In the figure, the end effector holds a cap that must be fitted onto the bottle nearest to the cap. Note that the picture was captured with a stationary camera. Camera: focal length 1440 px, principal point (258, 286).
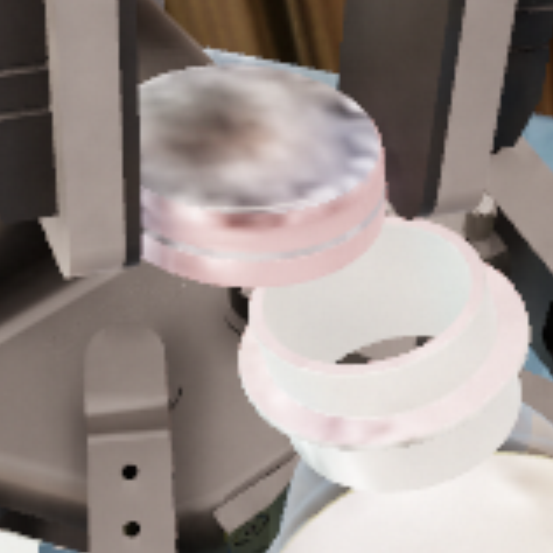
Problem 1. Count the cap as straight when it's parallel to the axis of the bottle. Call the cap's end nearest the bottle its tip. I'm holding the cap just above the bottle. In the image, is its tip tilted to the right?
No

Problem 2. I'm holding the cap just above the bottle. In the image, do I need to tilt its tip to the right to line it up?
Yes

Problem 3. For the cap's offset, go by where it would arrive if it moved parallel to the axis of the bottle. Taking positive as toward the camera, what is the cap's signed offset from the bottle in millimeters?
-4 mm

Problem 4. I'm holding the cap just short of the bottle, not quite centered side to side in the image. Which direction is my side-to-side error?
Leftward.
